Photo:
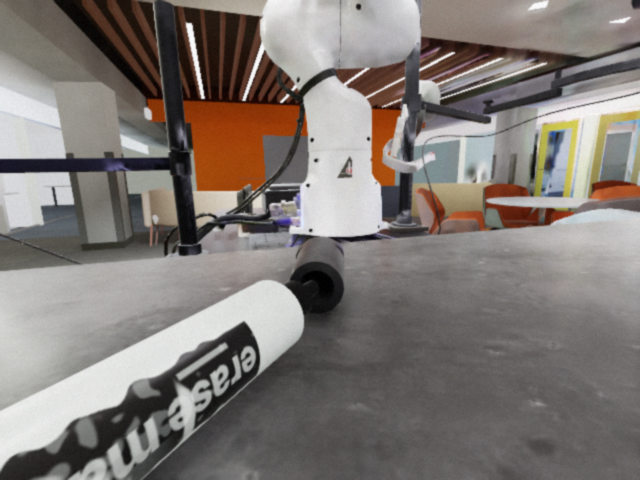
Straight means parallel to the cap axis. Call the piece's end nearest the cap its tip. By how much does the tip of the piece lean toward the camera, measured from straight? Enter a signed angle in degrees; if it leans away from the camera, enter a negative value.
4°
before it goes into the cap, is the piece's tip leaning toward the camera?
yes
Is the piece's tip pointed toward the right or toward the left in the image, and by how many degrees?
Toward the right, 24°
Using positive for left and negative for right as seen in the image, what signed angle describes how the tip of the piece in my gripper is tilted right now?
-24°
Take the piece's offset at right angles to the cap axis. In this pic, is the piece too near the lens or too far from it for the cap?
Too near
